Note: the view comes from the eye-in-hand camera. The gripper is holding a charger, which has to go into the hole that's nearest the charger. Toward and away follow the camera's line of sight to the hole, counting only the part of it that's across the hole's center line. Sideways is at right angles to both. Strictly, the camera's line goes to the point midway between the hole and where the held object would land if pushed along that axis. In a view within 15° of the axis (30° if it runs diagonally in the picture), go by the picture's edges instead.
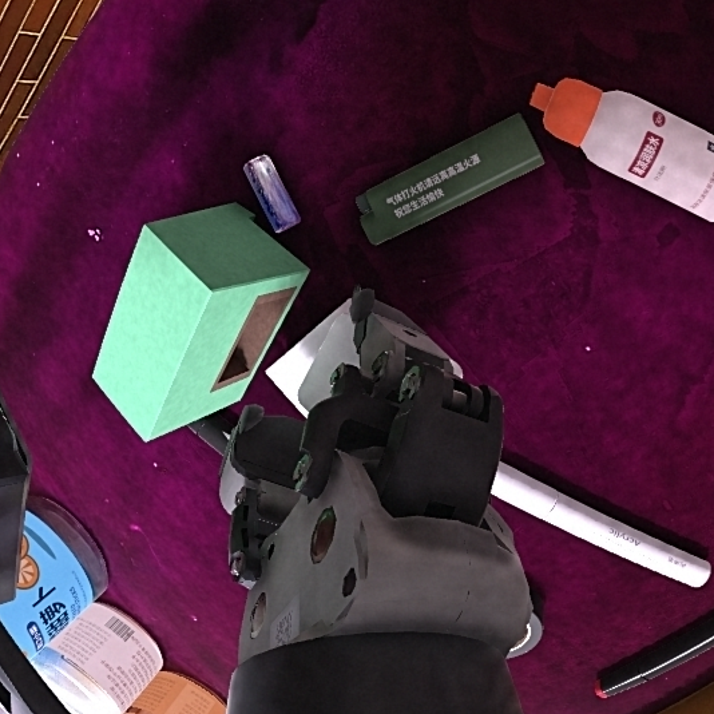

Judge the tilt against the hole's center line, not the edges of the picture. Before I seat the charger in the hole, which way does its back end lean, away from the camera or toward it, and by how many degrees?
Toward the camera, by 4 degrees.
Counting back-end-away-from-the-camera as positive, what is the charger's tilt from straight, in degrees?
-4 degrees
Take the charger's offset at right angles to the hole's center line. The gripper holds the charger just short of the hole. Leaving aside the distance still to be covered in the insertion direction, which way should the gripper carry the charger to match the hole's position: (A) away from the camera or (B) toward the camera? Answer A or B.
A
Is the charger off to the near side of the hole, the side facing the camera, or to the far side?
near
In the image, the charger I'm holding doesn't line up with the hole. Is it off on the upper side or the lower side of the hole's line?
upper
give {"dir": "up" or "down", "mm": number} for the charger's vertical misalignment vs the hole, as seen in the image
{"dir": "up", "mm": 18}
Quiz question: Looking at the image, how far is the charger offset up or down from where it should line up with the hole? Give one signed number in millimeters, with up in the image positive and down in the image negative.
+18 mm
